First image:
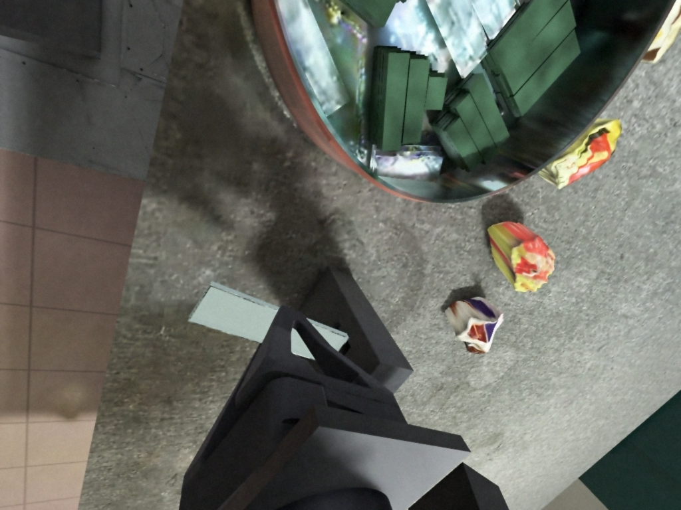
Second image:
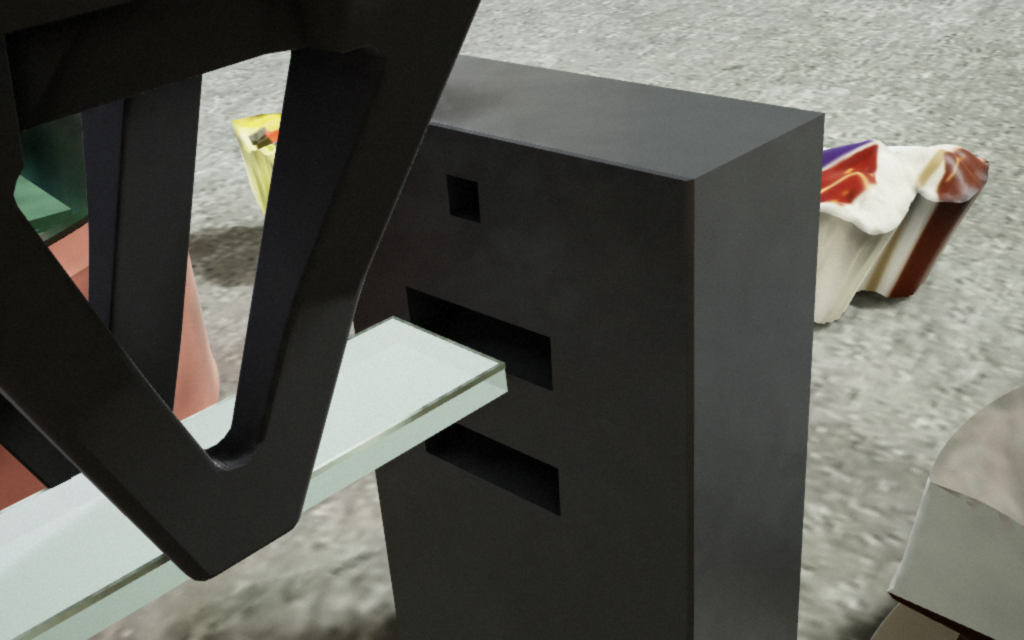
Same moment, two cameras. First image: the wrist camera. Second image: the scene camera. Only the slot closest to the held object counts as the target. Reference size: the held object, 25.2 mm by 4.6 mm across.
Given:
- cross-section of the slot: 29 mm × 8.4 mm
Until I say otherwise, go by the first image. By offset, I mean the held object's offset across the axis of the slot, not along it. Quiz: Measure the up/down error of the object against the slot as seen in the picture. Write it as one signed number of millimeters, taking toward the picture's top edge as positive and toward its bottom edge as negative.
+6 mm
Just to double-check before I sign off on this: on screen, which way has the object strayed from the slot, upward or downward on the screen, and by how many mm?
Upward, 6 mm
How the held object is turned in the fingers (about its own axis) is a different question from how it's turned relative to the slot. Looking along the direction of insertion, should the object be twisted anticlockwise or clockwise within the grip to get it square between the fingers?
clockwise
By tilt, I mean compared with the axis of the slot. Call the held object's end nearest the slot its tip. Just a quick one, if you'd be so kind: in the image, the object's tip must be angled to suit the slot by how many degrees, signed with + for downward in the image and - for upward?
-4.0°
